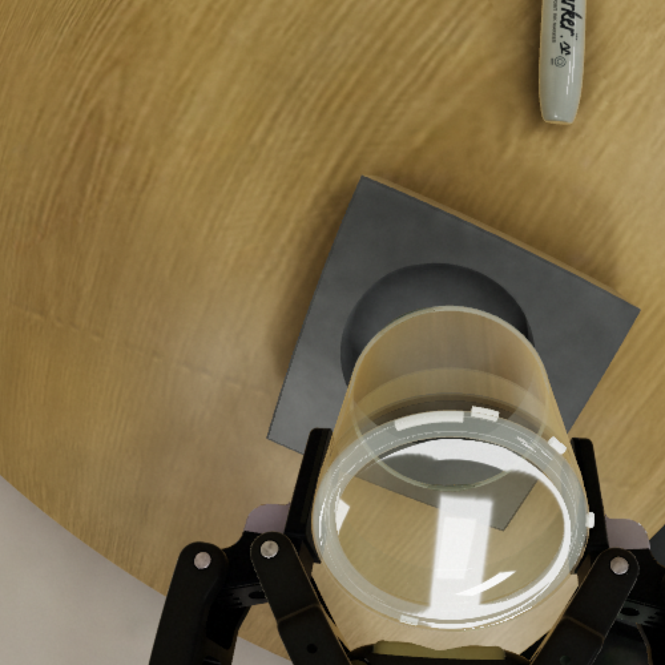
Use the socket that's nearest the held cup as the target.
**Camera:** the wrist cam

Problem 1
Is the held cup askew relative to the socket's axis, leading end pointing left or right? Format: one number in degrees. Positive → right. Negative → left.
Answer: -1.0
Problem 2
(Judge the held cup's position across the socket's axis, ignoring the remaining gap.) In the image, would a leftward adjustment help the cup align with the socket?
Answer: Yes
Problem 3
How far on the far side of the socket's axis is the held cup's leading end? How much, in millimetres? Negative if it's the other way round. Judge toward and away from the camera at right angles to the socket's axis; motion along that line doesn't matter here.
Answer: 10.4
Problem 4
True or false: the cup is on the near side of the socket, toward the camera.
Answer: False
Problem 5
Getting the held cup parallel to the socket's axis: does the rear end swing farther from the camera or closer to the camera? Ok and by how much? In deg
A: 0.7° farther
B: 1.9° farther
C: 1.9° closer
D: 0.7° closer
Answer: B
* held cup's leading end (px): (448, 404)
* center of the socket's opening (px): (435, 361)
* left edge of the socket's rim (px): (338, 353)
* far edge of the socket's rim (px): (429, 446)
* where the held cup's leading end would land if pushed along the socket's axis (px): (449, 384)
